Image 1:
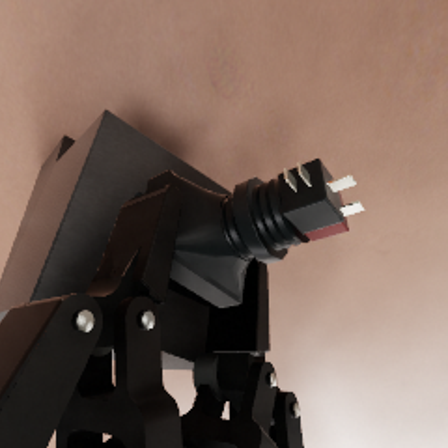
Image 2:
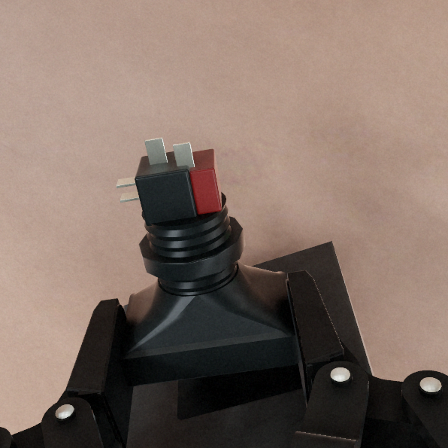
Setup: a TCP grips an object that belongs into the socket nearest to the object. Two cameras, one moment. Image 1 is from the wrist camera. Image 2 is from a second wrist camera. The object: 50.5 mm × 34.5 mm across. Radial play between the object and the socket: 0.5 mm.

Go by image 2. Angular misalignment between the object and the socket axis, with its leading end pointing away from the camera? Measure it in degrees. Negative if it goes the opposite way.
-5

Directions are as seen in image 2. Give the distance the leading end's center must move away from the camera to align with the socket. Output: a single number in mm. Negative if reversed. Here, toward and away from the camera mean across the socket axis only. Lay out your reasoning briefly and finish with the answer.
Image 2: leading end at (212, 340), socket at (250, 358)
Image 1: leading end at (184, 246), socket at (173, 249)
Let g be the gap along the axis, d the offset away from image 2's camera, and s the offset to the right in image 2
s ≈ -8.3 mm
In image 2 it looks 9.9 mm out along the axis: 0.71 g + 0.7 d + 0.02 s = 9.9
In image 1 it looks 0.0 mm across the axis (down is positive): -0.92 d + 0.39 s = 0.0
Solving: g = 17.6 mm, d = -3.5 mm
Final answer: 3.5

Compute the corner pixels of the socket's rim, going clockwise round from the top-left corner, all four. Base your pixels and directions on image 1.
(136, 190), (220, 238), (210, 308), (114, 263)

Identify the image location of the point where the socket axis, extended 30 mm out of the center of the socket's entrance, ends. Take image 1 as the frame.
(221, 232)

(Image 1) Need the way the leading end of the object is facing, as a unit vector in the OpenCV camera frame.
[-0.75, 0.32, 0.58]

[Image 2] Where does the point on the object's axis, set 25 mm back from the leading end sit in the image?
(197, 271)

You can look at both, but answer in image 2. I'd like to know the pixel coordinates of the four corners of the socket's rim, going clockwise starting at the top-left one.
(179, 340), (318, 300), (337, 379), (177, 421)

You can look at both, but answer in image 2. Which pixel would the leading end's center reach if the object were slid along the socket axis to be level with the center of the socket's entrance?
(231, 376)

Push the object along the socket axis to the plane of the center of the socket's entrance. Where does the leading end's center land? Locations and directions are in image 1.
(158, 255)

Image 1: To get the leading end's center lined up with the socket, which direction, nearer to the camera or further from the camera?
further

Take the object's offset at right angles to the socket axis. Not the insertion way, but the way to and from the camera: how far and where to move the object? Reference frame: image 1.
9.0 mm farther from the camera
